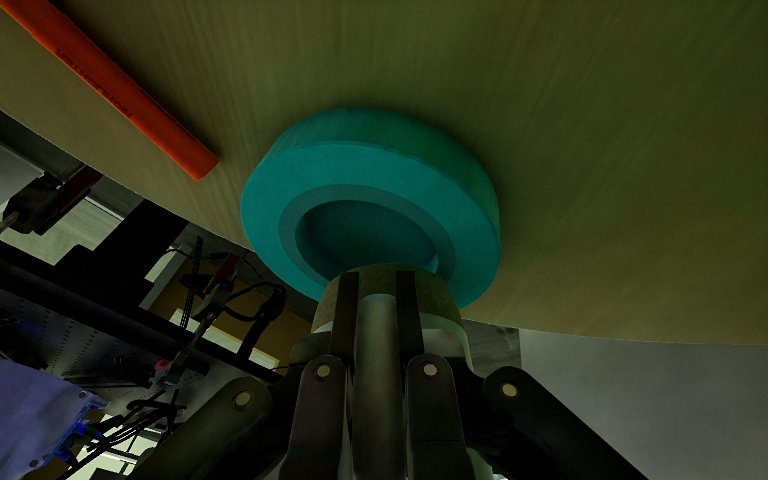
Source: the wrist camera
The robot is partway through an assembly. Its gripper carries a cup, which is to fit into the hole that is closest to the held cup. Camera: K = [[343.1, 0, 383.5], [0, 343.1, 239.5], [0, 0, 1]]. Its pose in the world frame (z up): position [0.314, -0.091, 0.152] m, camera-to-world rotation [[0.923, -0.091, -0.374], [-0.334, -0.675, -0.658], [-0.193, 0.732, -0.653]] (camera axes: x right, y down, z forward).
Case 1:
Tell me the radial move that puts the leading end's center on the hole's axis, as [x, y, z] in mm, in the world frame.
[-5.7, 27.1, 0.0]
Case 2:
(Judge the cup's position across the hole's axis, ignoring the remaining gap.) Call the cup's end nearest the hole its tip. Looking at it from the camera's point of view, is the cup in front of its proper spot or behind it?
behind
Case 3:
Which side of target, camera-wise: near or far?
Far.
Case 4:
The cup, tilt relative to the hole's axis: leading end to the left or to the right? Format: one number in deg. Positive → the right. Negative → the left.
-13.3
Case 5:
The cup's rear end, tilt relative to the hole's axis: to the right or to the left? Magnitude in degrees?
Right, 13.3°
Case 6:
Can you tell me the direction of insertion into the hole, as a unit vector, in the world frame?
[0.00, 0.00, -1.00]
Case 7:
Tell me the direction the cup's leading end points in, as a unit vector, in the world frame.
[-0.18, 0.15, -0.97]
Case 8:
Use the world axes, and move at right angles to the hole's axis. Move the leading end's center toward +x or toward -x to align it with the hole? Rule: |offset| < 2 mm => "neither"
-x
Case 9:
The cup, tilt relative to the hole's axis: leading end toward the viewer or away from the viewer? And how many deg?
Toward, 2.4°
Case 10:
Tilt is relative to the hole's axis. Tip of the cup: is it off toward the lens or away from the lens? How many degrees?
Toward the lens, 2.4°
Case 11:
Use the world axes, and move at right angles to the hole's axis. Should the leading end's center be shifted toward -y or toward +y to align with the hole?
+y
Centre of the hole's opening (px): (364, 255)
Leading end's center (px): (386, 295)
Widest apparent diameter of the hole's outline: 146 px
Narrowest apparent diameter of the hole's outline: 90 px
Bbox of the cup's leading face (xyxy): [324, 261, 447, 320]
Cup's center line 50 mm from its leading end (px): (389, 380)
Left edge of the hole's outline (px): (295, 236)
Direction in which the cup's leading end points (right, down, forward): [-0.03, -0.80, 0.60]
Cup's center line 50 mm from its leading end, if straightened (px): (367, 376)
